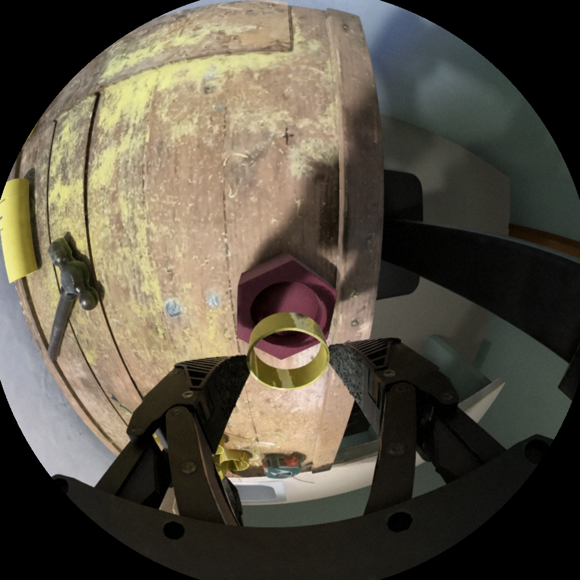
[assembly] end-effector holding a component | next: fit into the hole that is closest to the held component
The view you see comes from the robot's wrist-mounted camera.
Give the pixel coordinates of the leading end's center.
(287, 343)
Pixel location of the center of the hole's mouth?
(286, 315)
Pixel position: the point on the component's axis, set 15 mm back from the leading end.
(288, 357)
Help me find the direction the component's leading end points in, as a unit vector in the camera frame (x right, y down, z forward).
[-0.06, -0.37, 0.93]
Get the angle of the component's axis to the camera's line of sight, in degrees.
36
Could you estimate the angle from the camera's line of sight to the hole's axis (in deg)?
28
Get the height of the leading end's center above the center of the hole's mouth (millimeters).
23.5
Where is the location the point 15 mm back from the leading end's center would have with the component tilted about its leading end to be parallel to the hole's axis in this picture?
(290, 356)
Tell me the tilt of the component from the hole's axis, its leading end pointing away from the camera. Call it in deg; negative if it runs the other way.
-1
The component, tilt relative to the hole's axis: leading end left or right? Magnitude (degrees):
5 deg right
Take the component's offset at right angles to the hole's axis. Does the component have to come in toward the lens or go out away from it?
in
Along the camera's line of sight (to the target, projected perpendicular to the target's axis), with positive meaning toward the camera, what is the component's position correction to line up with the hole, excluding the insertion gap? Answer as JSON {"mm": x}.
{"mm": 9.0}
